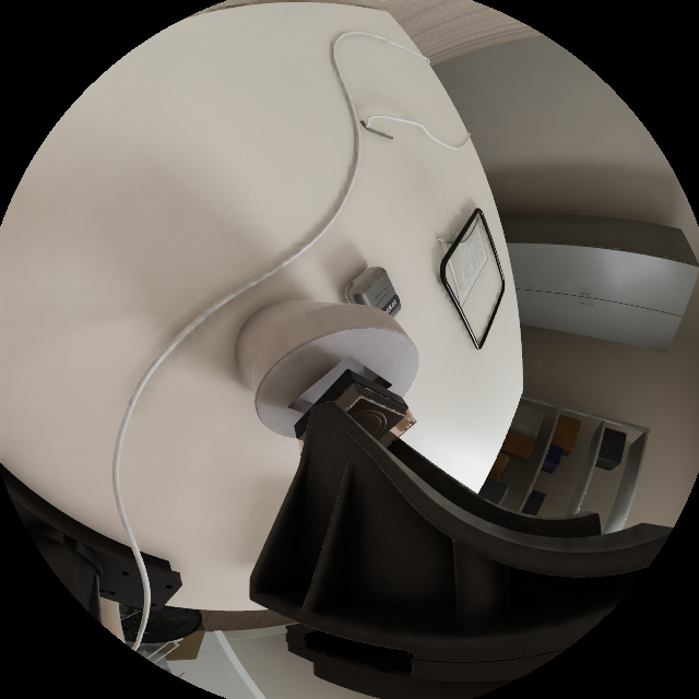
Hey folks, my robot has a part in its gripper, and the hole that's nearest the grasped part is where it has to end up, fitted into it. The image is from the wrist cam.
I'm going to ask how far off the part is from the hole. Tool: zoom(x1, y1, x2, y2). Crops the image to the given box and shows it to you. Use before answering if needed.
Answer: zoom(230, 320, 450, 540)
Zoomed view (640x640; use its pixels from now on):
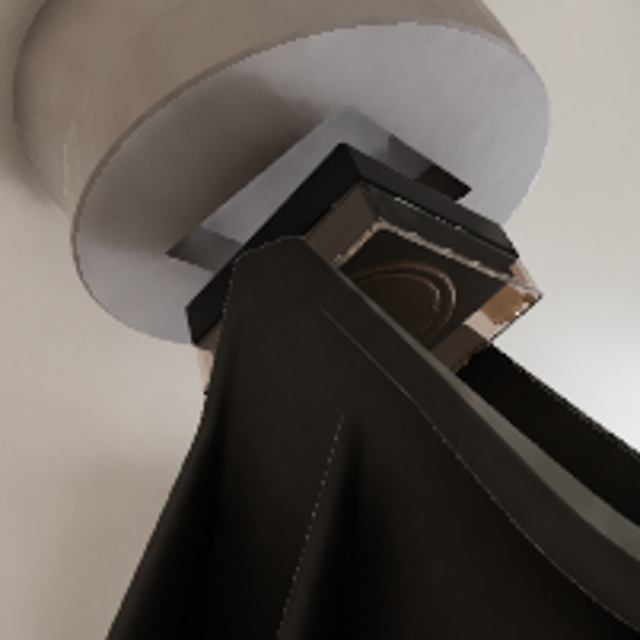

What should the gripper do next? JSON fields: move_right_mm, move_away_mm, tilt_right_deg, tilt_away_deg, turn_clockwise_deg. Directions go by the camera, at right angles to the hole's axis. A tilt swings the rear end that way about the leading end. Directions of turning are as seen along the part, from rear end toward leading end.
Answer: {"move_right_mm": -0.2, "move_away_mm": 1.8, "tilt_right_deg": 0, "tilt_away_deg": 9, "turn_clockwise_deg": 6}

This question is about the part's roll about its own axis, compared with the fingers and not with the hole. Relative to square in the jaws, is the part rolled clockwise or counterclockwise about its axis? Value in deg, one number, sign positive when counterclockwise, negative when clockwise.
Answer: 6
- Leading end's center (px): (348, 266)
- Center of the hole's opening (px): (328, 222)
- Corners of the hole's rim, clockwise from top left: (163, 254), (345, 102), (474, 189), (316, 305)
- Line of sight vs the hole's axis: 57 deg
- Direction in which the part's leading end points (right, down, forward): [-0.30, -0.55, 0.78]
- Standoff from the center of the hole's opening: 11.2 mm
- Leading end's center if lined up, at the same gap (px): (349, 271)
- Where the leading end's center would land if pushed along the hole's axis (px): (327, 216)
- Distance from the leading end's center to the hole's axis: 1.8 mm
